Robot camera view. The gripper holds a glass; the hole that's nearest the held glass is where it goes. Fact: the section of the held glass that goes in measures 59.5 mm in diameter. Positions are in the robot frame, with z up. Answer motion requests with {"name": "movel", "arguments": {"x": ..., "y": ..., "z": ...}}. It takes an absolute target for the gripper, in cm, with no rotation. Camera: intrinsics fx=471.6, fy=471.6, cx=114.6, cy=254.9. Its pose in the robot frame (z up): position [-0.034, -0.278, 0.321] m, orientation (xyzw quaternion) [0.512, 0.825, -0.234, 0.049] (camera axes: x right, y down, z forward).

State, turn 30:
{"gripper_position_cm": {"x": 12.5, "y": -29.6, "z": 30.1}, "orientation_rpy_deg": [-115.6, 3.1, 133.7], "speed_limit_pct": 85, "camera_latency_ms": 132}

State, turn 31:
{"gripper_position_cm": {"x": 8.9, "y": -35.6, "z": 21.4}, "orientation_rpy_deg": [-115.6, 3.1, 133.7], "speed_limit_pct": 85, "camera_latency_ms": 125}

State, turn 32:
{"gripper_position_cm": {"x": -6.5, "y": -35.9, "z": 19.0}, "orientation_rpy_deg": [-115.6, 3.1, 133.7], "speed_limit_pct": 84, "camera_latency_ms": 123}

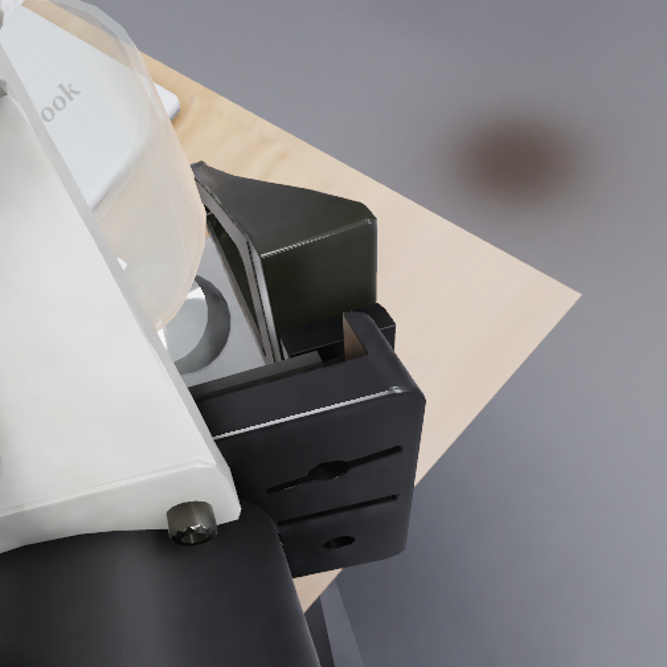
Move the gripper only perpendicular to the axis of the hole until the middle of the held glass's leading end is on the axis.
{"name": "movel", "arguments": {"x": -6.7, "y": -34.8, "z": 19.0}}

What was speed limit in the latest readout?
84%

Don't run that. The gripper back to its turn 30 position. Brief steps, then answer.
Now at {"x": -6.5, "y": -35.9, "z": 19.0}
Move by {"x": 19.0, "y": 6.3, "z": 11.1}
x: -6.5 + 19.0 = 12.5
y: -35.9 + 6.3 = -29.6
z: 19.0 + 11.1 = 30.1
=> {"name": "movel", "arguments": {"x": 12.5, "y": -29.6, "z": 30.1}}

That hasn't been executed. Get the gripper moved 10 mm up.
{"name": "movel", "arguments": {"x": -6.5, "y": -35.9, "z": 20.0}}
